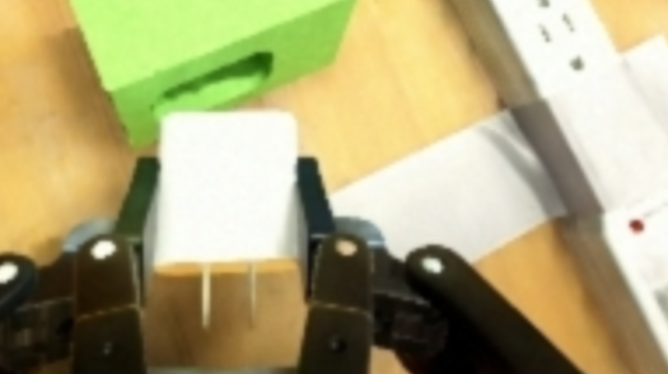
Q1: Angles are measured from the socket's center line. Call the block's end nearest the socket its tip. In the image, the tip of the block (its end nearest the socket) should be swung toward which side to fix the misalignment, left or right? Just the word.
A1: left
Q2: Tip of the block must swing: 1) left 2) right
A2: 1
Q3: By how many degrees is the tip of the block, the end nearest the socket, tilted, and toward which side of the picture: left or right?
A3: 24° to the right
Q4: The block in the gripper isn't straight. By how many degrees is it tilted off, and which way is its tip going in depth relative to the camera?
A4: 4°, tip away from the camera
